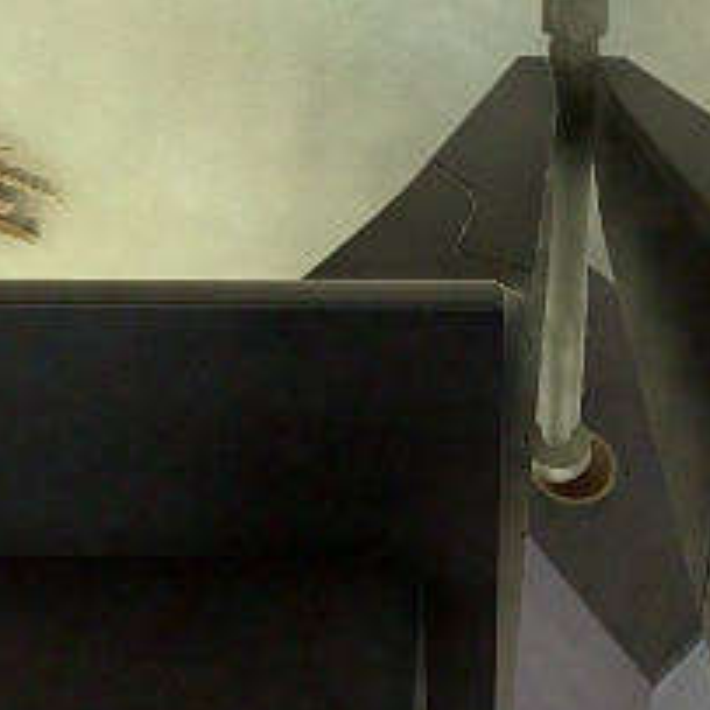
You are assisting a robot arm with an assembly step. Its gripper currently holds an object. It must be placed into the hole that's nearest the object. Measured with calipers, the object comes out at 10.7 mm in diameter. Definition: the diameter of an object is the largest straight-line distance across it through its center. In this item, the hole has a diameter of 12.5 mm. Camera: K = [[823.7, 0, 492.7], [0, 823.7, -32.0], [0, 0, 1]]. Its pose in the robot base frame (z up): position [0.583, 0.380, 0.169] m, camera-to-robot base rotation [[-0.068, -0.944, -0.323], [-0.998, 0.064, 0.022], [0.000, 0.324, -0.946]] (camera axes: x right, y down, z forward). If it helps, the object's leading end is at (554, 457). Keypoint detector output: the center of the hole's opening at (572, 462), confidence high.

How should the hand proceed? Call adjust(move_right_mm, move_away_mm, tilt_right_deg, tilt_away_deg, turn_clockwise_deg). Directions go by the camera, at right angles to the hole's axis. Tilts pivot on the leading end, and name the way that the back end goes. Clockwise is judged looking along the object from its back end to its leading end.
adjust(2.7, 6.5, 1, 0, 0)
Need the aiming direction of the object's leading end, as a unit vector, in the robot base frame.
[-1.00, 0.08, 0.00]
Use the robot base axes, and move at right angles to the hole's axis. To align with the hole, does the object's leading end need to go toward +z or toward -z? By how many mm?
-z, 6.1 mm
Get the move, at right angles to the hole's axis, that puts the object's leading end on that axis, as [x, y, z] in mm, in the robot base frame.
[-0.3, -3.6, -6.1]
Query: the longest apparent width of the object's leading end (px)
69 px
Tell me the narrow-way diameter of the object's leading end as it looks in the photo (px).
59 px
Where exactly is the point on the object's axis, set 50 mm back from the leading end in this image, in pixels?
(568, 170)
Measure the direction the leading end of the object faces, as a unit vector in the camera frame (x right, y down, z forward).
[-0.01, 0.95, 0.32]
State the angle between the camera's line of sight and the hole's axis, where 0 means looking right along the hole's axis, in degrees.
40.5 degrees
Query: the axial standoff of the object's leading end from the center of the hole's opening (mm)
8.1 mm
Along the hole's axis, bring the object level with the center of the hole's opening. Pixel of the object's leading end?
(552, 497)
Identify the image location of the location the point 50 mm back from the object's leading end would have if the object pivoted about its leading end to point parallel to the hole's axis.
(572, 170)
